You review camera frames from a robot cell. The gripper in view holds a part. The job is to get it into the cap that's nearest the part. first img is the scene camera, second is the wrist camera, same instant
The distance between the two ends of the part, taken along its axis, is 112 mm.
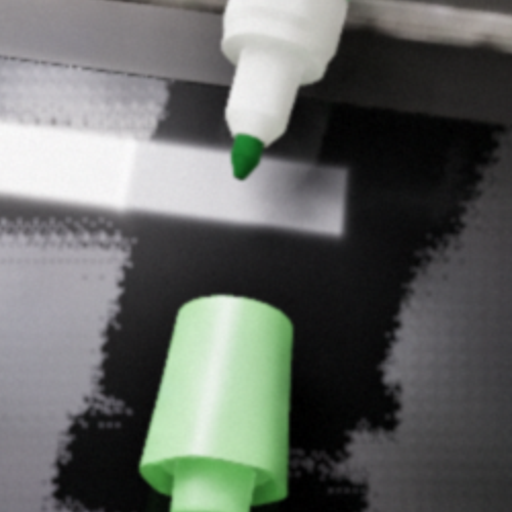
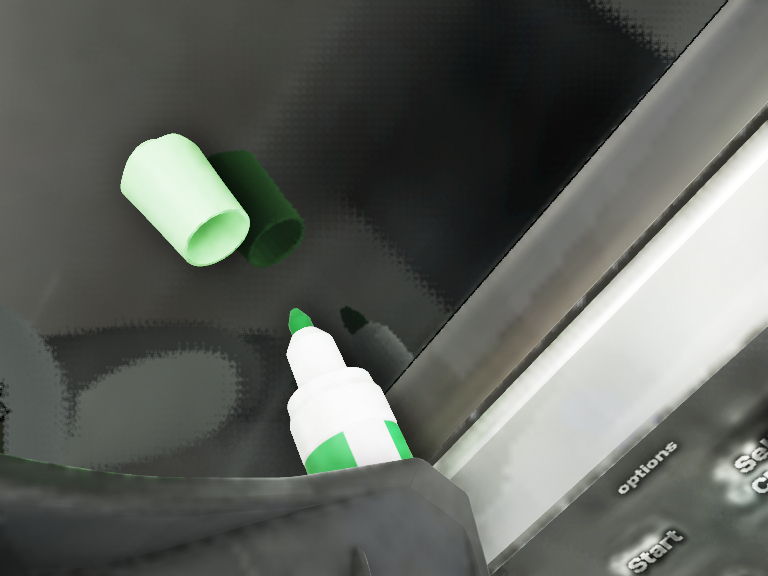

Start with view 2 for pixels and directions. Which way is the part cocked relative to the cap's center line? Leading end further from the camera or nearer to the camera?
Further

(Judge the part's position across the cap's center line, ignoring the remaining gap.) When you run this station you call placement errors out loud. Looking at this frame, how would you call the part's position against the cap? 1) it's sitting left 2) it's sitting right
2

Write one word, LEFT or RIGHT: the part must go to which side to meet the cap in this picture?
LEFT
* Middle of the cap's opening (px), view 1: (235, 323)
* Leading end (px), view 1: (239, 178)
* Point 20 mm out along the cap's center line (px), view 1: (251, 198)
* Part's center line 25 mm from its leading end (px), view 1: (282, 24)
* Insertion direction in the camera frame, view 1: [-0.11, 0.89, -0.44]
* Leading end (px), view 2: (294, 310)
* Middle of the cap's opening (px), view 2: (217, 238)
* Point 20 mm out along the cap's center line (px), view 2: (273, 305)
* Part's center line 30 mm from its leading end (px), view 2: (351, 445)
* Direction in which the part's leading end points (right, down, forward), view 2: [-0.40, -0.75, 0.52]
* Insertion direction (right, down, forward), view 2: [-0.63, -0.68, 0.38]
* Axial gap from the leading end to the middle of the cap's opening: 24 mm
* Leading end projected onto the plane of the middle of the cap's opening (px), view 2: (227, 230)
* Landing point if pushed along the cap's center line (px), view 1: (218, 324)
